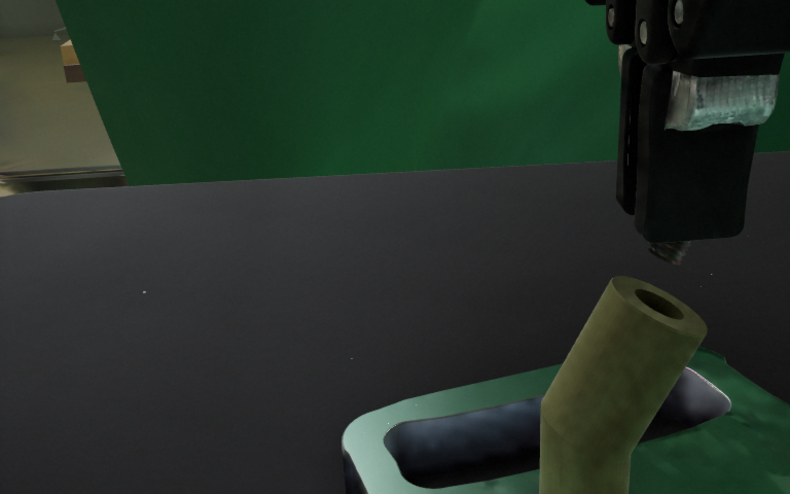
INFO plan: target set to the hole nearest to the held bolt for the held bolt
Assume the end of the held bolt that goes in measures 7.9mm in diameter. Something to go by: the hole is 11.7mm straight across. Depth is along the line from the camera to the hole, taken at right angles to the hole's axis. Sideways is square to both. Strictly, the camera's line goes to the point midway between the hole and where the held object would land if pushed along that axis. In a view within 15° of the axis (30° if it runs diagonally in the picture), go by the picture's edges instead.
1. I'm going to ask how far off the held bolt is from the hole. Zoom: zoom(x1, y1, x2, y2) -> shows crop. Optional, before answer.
zoom(590, 230, 700, 340)
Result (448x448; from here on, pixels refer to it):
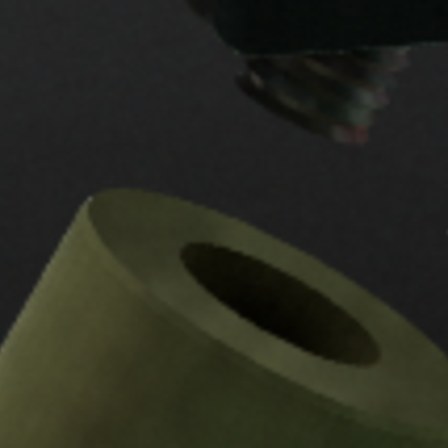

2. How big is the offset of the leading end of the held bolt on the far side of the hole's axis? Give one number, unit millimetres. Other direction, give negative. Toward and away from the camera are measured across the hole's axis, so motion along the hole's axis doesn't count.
8.2

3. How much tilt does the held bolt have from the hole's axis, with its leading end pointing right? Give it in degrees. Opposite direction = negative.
2

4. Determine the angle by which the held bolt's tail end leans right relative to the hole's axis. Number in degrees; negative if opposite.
-2

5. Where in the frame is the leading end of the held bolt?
(300, 107)

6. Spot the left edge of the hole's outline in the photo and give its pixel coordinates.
(181, 248)

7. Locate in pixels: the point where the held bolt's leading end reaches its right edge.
(367, 140)

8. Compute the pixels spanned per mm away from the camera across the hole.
5.2

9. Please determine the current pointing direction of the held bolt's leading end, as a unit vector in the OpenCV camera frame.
[-0.35, 0.86, 0.36]

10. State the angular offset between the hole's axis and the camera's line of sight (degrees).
74°

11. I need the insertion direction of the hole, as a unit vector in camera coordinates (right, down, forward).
[-0.39, 0.85, 0.36]

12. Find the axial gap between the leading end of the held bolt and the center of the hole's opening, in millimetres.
8.0 mm

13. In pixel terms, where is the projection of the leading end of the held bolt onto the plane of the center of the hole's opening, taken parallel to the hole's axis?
(229, 228)
